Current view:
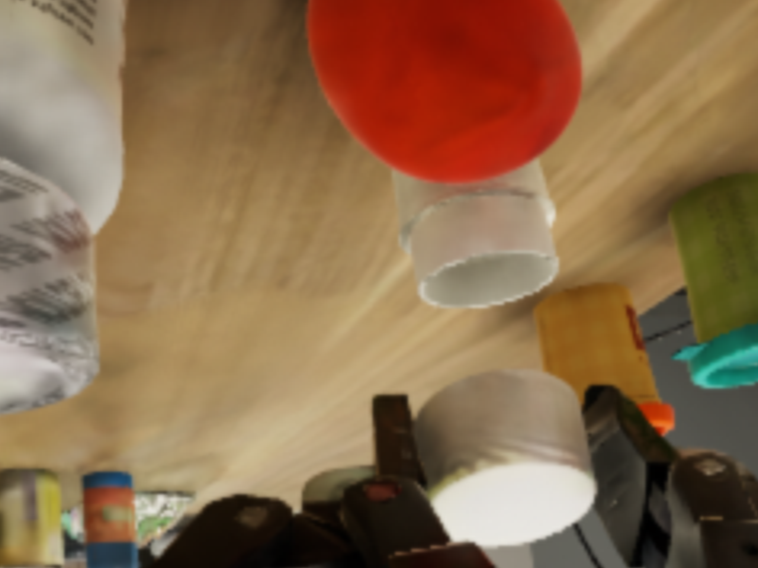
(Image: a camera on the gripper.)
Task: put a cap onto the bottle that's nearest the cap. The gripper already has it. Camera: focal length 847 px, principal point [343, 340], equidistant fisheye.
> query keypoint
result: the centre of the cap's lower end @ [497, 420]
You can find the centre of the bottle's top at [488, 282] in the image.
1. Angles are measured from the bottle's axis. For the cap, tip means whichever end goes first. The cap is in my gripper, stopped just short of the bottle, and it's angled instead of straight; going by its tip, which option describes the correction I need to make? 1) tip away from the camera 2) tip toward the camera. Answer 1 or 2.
2
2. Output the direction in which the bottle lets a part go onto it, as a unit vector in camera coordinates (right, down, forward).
[-0.11, -0.94, 0.33]
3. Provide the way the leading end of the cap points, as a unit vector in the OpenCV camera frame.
[-0.03, -0.76, 0.64]
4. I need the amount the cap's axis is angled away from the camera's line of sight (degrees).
56 degrees
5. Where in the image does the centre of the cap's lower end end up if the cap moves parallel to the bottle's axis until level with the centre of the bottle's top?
[473, 285]
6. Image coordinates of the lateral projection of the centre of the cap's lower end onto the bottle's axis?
[513, 417]
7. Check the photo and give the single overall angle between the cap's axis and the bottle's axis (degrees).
21 degrees
